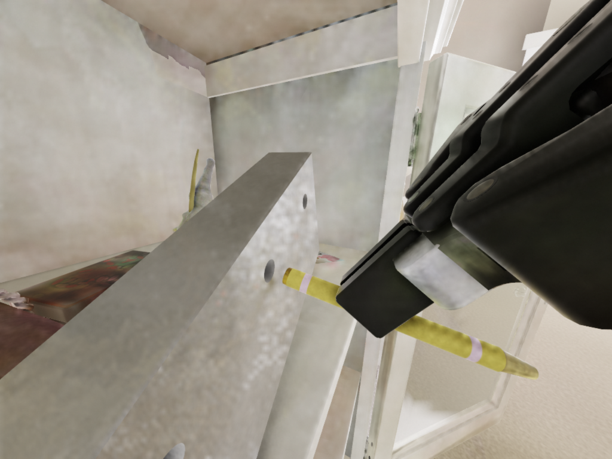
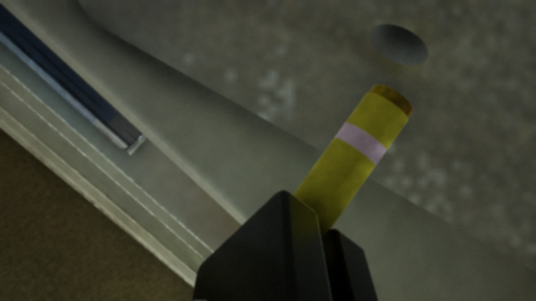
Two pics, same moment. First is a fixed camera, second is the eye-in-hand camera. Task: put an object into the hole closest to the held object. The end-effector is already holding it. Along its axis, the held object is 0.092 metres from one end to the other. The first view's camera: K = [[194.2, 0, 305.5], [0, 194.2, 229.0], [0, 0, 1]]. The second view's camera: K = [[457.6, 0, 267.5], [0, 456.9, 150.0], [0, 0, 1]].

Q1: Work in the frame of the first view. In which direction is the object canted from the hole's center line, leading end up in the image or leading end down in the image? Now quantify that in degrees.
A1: Up, 11 degrees
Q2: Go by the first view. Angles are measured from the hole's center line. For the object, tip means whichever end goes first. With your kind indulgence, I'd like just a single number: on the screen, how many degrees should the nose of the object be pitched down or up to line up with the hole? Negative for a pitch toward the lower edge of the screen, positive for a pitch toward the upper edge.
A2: -11°
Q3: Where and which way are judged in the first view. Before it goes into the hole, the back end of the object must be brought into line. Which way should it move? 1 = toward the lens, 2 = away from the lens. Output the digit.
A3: 1
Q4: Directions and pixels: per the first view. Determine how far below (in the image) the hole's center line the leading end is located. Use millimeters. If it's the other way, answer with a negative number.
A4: 1
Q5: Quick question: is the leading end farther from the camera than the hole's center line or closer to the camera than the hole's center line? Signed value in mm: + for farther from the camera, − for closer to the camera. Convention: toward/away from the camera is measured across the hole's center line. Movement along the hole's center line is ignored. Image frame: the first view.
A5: 8
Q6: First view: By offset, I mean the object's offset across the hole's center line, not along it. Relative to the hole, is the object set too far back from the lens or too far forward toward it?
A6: Too far back from the lens, 8 mm.
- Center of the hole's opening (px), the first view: (269, 270)
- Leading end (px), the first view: (285, 275)
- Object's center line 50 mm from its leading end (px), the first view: (404, 322)
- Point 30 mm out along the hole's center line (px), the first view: (344, 283)
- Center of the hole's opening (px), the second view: (398, 45)
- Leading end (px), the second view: (394, 96)
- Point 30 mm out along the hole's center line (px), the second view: (303, 215)
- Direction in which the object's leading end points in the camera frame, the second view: [0.59, -0.81, 0.05]
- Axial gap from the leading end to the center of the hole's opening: 4 mm
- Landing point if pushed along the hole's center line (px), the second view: (405, 75)
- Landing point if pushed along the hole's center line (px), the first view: (276, 273)
